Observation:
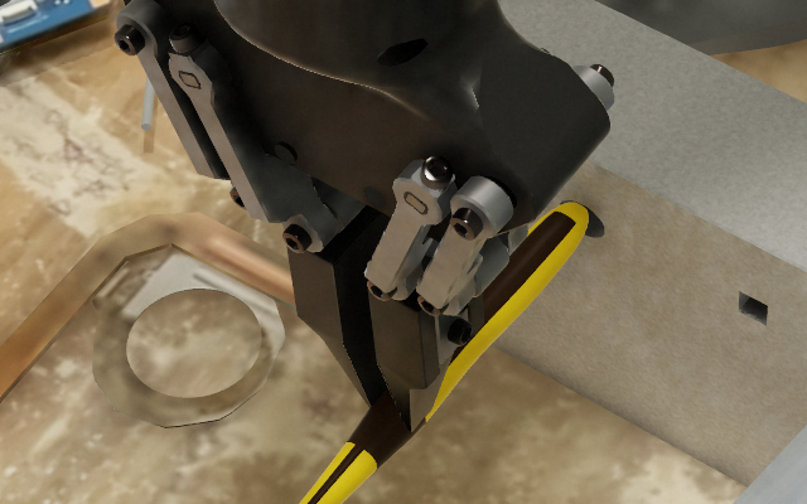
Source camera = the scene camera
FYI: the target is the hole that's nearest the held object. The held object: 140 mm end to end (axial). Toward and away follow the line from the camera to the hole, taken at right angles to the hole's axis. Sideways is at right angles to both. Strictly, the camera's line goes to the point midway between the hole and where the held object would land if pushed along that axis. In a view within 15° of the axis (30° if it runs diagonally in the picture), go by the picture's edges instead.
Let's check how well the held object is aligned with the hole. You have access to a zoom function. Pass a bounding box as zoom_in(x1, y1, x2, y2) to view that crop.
zoom_in(460, 160, 630, 330)
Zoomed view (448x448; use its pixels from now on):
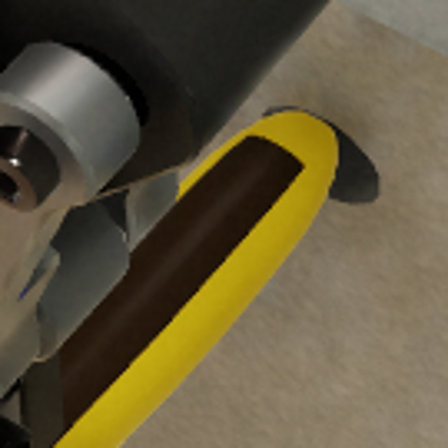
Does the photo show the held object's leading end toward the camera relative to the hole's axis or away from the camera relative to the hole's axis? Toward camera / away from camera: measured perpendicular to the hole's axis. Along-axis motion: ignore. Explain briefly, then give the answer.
Leading end at (317, 125), hole at (320, 155)
Gap along the axis ≈ 0.9 mm
Pushed straight in, it lands at (322, 119)
Its miss has a component of 28.8 px toward the camera
Scale that way ≈ 6.09 px/mm
Offset = 28.8 / 6.09 = 4.7 mm
Answer: toward
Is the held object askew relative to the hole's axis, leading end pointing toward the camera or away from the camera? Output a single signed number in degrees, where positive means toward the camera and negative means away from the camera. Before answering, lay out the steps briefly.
If it were straight, the held object would be seen about 59° from end-on
It's seen about 60° from end-on
Its rear end leans 60 - 59 = 1° away from the camera, so its leading end points toward the camera
Answer: 1
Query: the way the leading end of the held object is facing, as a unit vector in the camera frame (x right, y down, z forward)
[0.60, -0.66, 0.45]
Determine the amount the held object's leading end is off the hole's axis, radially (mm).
5.1 mm
